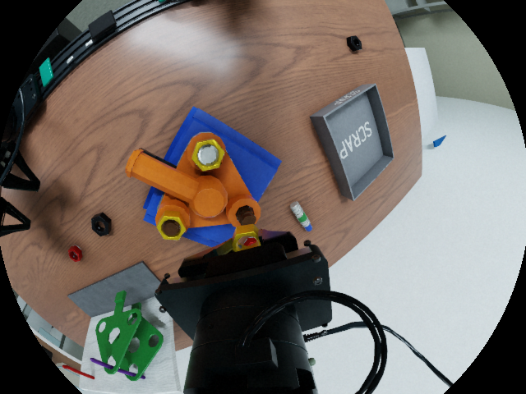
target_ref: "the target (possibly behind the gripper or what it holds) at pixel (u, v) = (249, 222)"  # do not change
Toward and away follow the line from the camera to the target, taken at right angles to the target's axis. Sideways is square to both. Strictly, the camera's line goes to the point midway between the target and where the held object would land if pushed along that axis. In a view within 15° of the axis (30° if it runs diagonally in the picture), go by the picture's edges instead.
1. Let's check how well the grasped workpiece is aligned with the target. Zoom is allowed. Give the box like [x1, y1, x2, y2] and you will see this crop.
[190, 180, 290, 280]
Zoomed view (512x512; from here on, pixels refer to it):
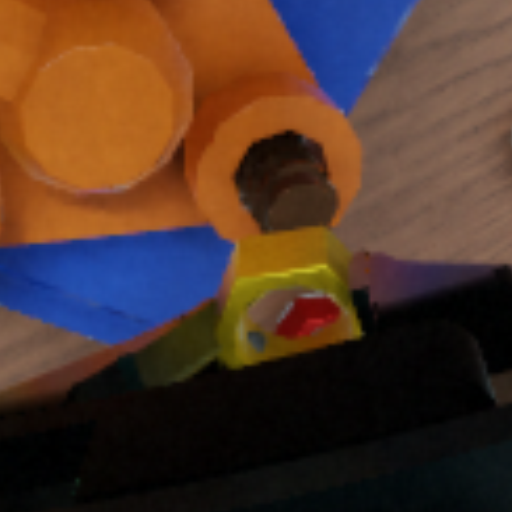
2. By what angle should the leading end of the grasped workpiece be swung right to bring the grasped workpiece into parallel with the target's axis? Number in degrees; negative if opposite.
-14
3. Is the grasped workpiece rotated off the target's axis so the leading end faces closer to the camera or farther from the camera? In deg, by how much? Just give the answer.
8 degrees farther
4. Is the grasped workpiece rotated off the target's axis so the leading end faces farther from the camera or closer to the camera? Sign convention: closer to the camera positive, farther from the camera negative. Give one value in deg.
-8
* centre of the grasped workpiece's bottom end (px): (294, 293)
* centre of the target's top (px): (302, 216)
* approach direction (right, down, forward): [-0.36, -0.34, 0.87]
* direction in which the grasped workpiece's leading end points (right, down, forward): [-0.09, -0.34, 0.94]
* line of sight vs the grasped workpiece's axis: 32 degrees
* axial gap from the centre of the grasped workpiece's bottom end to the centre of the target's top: 26 mm
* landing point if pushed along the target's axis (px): (260, 232)
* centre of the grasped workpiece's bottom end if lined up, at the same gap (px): (340, 274)
